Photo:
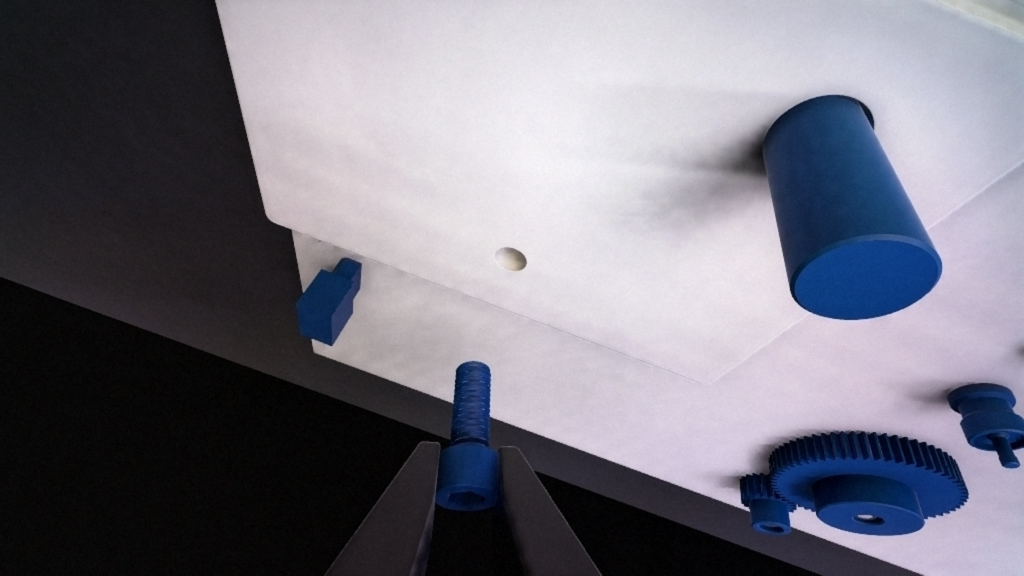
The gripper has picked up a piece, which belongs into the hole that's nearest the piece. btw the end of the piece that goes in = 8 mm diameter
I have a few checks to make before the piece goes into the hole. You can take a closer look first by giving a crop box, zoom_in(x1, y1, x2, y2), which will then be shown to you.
zoom_in(320, 180, 670, 530)
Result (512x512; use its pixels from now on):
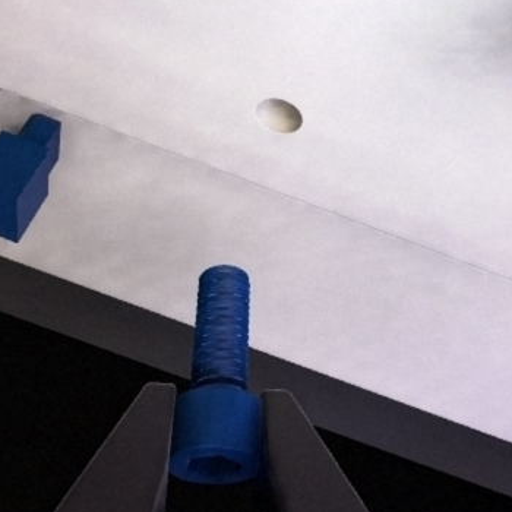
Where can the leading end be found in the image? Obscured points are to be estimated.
(224, 279)
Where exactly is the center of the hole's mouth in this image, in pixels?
(278, 116)
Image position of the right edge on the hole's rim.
(300, 125)
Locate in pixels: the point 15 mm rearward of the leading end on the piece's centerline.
(219, 368)
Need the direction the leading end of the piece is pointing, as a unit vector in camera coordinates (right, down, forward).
[-0.02, -0.71, 0.70]
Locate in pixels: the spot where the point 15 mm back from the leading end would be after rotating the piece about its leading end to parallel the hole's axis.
(192, 368)
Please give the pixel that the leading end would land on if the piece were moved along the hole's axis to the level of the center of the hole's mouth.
(280, 123)
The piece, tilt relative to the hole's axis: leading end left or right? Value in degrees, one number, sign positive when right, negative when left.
-14
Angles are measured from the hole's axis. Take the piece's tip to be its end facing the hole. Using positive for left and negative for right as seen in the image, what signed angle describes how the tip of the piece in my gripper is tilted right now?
14°
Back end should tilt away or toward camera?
away
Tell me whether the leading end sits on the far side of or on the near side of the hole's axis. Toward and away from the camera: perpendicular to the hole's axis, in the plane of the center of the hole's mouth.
far side
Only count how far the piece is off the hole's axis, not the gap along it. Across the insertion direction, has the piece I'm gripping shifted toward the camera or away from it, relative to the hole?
It has shifted away from the camera.
